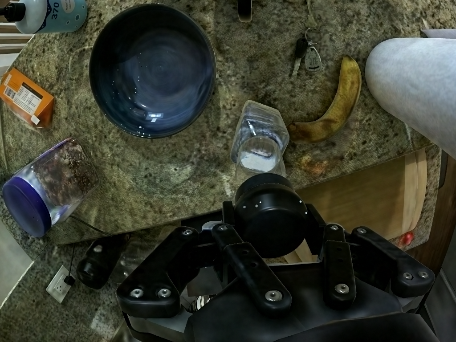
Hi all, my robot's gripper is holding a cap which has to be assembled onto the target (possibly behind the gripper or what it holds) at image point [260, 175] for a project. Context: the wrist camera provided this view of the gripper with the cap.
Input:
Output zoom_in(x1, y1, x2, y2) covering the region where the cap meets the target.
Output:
zoom_in(190, 110, 340, 260)
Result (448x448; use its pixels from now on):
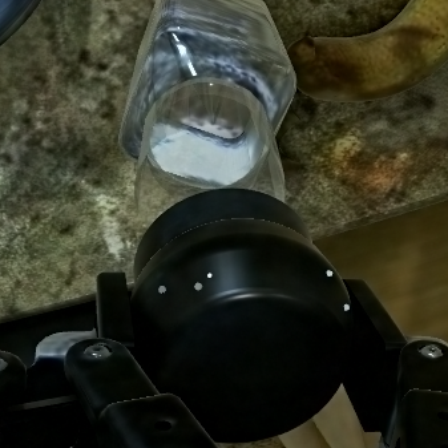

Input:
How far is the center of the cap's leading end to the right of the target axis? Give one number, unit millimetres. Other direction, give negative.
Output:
3.1

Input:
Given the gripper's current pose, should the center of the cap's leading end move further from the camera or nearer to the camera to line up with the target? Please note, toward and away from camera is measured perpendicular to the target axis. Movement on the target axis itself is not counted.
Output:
nearer

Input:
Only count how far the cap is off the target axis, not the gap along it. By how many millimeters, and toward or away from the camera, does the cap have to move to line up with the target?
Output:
6.4 mm toward the camera.

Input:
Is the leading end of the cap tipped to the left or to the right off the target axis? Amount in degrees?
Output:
5° left

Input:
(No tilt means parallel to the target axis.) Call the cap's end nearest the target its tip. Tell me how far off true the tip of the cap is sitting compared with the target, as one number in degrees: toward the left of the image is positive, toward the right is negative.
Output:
5°
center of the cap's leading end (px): [224, 268]
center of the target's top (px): [210, 196]
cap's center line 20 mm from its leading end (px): [235, 315]
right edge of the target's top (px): [283, 192]
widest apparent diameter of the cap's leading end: 182 px
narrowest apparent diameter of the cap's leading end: 149 px
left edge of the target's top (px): [136, 200]
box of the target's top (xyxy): [137, 130, 282, 257]
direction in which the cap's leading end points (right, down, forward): [0.01, -0.45, 0.89]
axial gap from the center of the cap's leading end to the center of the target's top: 27.1 mm
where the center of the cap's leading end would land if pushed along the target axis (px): [221, 215]
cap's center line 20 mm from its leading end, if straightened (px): [227, 317]
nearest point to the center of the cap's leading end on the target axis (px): [211, 248]
